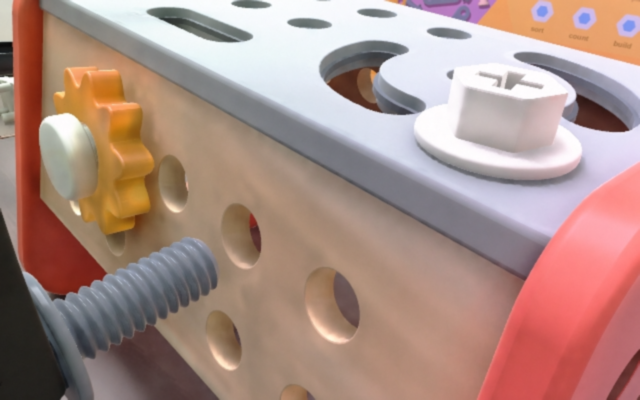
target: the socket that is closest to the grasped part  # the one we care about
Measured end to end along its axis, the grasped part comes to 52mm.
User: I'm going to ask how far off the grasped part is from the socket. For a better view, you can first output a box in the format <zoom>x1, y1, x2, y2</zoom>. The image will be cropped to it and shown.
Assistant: <zoom>50, 100, 350, 400</zoom>
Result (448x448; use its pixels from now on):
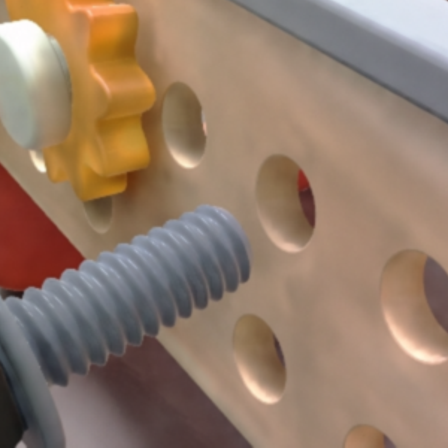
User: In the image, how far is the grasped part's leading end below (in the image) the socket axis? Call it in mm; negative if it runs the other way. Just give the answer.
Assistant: 4.3
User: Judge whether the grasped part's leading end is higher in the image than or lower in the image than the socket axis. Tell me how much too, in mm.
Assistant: 4.3 mm lower
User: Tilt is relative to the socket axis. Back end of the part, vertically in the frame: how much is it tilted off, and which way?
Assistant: 13°, down
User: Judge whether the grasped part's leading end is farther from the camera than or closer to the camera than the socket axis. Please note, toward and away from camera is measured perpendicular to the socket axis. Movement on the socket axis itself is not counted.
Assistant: farther
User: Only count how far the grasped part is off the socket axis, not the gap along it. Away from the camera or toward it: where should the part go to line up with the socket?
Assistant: Toward it
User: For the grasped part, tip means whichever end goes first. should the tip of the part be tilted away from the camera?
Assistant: yes
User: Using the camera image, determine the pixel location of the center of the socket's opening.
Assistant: [284, 203]
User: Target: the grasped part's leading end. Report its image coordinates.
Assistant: [233, 240]
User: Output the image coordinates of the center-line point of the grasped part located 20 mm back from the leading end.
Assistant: [128, 295]
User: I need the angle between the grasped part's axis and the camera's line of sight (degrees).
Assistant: 67
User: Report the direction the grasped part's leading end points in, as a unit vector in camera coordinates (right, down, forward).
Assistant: [0.72, -0.37, 0.58]
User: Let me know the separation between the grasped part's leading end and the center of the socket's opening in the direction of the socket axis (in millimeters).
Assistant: 8.4
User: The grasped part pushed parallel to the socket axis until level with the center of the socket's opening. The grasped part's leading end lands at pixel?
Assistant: [273, 230]
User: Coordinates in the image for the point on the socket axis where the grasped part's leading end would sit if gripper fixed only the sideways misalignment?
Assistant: [244, 212]
